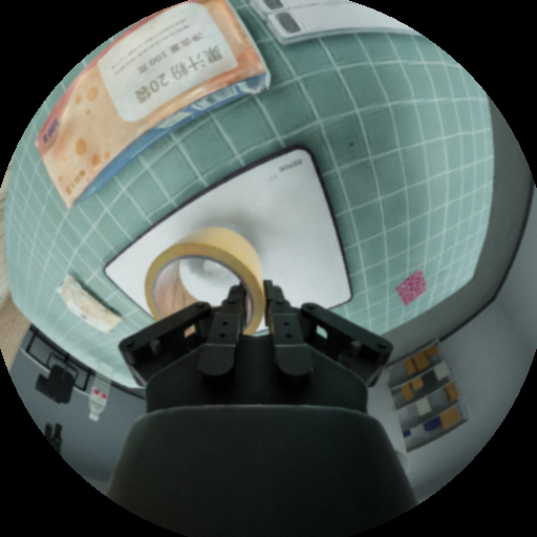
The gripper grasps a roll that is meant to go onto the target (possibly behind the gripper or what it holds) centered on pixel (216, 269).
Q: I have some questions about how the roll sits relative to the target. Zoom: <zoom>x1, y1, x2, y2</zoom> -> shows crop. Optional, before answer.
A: <zoom>140, 190, 310, 360</zoom>
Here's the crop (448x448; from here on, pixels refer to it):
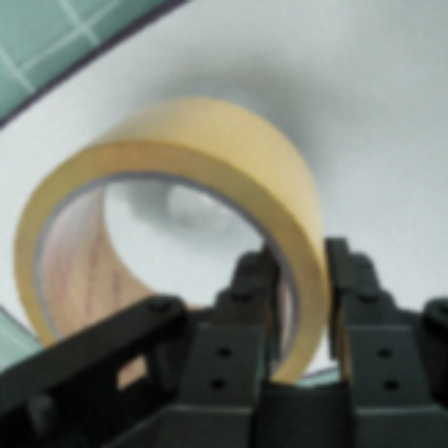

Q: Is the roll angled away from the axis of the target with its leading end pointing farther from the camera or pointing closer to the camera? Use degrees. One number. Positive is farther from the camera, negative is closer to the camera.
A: 15

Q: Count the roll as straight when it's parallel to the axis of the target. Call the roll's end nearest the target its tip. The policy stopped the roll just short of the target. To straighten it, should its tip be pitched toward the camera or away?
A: Its tip should be pitched toward the camera.

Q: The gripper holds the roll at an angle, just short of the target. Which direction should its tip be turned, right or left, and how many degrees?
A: Left, 6 degrees

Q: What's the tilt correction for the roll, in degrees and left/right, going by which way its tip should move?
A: 6° left

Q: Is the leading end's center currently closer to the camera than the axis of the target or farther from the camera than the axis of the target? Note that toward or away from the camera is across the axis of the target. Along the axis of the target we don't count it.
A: closer

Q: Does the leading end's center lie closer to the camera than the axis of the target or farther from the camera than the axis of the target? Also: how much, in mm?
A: closer, 6.2 mm

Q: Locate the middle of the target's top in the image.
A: [200, 210]

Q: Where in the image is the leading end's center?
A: [196, 222]

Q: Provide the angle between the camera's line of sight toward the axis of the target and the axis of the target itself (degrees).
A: 41°

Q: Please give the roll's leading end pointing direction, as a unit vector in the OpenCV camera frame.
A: [-0.06, -0.39, 0.92]

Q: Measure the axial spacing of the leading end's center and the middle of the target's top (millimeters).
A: 14.4 mm

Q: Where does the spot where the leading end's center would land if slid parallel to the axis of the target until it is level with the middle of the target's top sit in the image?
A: [201, 198]

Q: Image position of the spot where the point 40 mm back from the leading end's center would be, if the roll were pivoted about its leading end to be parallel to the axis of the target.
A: [179, 304]
